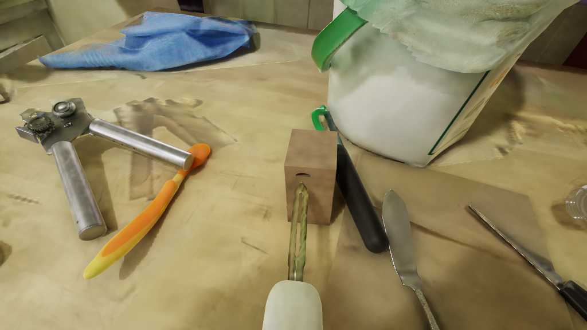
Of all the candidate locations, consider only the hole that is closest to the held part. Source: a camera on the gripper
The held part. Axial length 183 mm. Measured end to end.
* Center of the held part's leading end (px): (301, 182)
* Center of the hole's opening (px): (303, 174)
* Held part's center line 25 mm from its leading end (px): (299, 212)
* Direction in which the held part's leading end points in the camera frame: [0.08, -0.74, 0.67]
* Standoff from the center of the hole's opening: 9.6 mm
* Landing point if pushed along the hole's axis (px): (303, 172)
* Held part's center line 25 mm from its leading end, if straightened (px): (297, 211)
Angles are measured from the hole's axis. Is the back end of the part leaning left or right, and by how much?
Right, 3°
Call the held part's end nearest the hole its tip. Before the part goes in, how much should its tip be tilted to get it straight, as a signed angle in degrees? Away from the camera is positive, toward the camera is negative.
+4°
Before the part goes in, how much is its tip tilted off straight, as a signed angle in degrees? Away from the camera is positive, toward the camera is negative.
-4°
